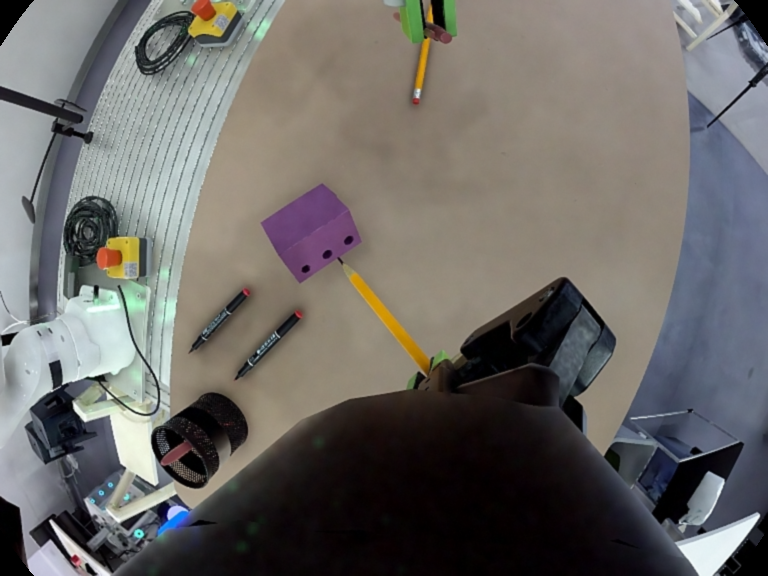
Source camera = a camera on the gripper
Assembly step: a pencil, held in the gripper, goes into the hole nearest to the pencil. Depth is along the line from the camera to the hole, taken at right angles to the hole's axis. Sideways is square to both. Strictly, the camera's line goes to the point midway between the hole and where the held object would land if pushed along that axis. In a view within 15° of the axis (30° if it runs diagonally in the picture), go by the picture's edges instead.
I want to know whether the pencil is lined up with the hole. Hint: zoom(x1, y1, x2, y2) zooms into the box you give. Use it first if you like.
zoom(300, 200, 400, 300)
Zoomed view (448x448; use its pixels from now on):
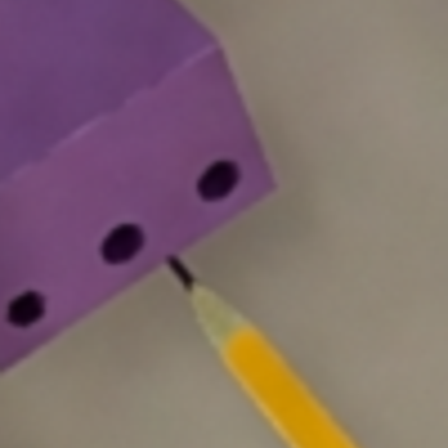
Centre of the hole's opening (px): (123, 243)
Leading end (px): (169, 257)
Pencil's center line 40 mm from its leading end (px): (285, 401)
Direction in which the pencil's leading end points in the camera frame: [-0.55, -0.62, 0.56]
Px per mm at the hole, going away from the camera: 3.9
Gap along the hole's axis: 8.1 mm
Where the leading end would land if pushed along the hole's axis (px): (148, 231)
